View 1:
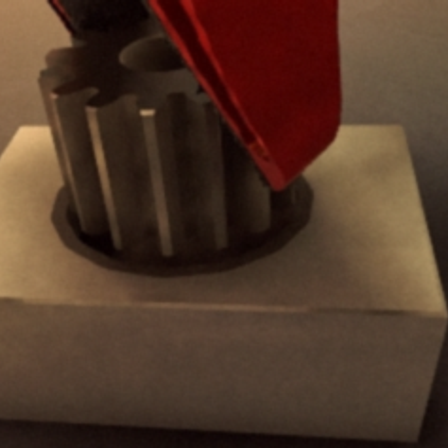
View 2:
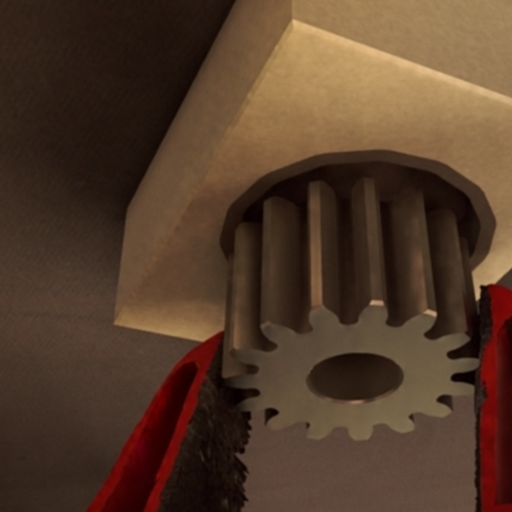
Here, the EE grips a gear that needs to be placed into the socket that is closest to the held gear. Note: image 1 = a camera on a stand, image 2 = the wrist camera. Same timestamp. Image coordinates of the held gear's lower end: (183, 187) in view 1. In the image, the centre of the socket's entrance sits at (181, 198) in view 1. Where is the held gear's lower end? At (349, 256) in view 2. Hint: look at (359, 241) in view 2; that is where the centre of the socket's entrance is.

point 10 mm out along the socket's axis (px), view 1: (178, 150)
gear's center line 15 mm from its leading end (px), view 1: (174, 111)
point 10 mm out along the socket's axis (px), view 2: (362, 287)
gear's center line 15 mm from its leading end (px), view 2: (352, 326)
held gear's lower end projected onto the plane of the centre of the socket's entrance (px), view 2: (348, 241)
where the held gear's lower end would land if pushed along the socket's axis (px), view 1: (184, 203)
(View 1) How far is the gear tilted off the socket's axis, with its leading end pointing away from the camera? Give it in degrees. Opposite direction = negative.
1
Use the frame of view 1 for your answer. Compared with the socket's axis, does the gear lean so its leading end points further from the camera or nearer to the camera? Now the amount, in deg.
1° further
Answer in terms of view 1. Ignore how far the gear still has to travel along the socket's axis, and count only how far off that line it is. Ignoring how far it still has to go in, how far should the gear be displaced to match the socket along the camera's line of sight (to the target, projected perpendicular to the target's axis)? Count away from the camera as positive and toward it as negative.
+2.0 mm
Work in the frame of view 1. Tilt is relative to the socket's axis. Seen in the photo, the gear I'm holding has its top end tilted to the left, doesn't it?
Yes
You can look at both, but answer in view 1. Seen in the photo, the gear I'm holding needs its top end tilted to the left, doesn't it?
No
